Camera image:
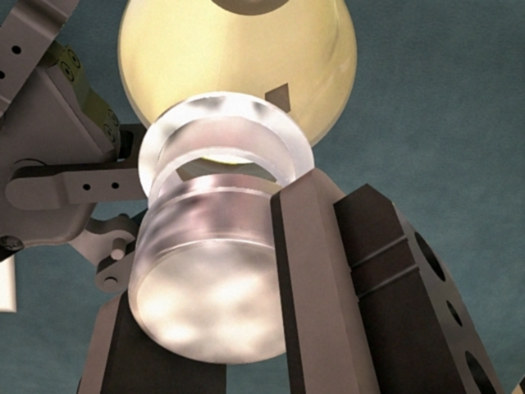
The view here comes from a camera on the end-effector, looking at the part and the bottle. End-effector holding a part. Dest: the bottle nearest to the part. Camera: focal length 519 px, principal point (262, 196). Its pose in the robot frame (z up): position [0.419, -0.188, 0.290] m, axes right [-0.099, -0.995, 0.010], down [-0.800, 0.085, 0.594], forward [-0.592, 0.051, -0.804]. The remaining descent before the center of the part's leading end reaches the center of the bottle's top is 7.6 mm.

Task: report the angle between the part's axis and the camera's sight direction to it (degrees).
43
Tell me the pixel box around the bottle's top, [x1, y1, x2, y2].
[146, 147, 297, 266]
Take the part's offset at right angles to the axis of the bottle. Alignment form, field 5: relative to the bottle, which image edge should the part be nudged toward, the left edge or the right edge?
Left edge
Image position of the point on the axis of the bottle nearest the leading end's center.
(220, 242)
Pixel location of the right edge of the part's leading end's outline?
(320, 252)
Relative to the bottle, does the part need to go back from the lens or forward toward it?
Forward toward the lens, 1 mm.
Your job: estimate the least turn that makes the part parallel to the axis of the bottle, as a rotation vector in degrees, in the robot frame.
[0, 1, 0]
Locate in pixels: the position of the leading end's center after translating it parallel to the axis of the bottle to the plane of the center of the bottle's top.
(232, 215)
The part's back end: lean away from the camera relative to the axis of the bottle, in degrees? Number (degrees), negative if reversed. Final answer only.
1
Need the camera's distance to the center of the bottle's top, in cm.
8.6 cm
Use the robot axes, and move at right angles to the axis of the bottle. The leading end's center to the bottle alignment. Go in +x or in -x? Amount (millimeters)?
1 mm +x
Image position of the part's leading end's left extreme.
(139, 240)
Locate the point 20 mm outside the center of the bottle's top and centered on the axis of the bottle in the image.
(215, 303)
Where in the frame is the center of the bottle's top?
(223, 212)
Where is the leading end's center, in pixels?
(230, 246)
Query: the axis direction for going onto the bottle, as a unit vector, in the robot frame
[0.00, 0.00, -1.00]
